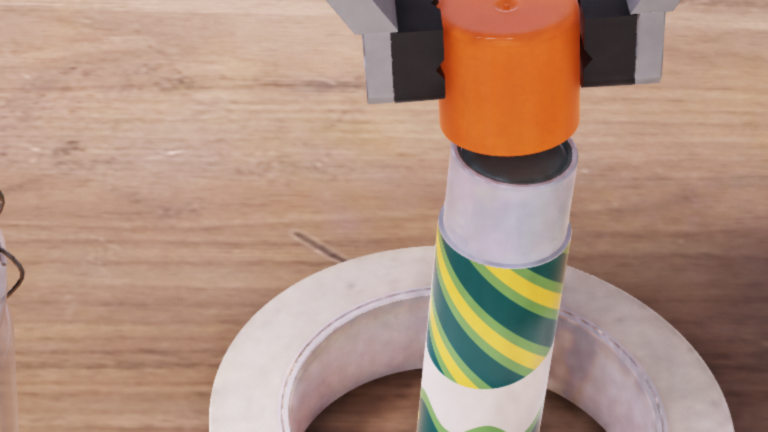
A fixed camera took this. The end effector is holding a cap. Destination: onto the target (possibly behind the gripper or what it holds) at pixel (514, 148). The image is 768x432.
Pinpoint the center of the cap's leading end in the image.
[509, 119]
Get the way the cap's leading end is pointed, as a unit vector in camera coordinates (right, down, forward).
[0.06, 0.83, 0.56]
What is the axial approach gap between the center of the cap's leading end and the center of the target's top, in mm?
5.8 mm
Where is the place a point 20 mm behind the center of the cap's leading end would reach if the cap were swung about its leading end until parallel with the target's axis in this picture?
[520, 30]
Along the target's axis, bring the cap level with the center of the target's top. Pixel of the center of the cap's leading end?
[506, 143]
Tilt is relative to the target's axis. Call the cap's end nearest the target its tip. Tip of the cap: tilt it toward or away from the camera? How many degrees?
Away, 4.5°
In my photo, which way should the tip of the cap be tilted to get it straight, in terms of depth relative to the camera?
Away from the camera
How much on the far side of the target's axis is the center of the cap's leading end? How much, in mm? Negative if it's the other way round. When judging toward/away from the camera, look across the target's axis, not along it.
1.2
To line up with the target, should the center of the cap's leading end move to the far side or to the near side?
Near side
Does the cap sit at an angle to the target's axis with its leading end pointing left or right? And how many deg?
Right, 7.5°
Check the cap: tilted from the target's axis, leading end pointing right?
Yes
